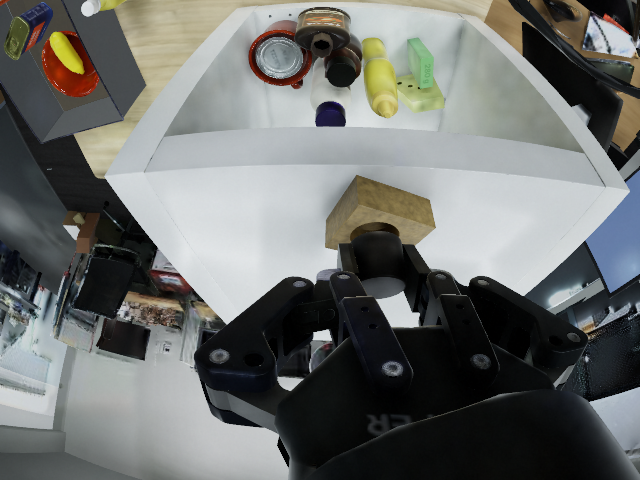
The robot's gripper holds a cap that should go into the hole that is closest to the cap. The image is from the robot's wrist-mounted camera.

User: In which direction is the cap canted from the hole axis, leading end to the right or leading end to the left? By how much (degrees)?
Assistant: left, 1°
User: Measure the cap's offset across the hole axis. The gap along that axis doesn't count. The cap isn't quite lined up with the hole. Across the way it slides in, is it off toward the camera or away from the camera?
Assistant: toward
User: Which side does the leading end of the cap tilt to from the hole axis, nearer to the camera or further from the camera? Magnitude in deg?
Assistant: further, 1°
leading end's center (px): (375, 246)
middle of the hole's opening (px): (374, 237)
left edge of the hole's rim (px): (349, 238)
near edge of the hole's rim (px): (373, 222)
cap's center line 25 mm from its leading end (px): (378, 286)
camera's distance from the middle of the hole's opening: 19.5 cm
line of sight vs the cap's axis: 58°
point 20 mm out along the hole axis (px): (376, 265)
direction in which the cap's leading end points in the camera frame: [0.02, -0.83, 0.56]
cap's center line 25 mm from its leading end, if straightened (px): (377, 287)
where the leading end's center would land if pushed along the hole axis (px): (373, 223)
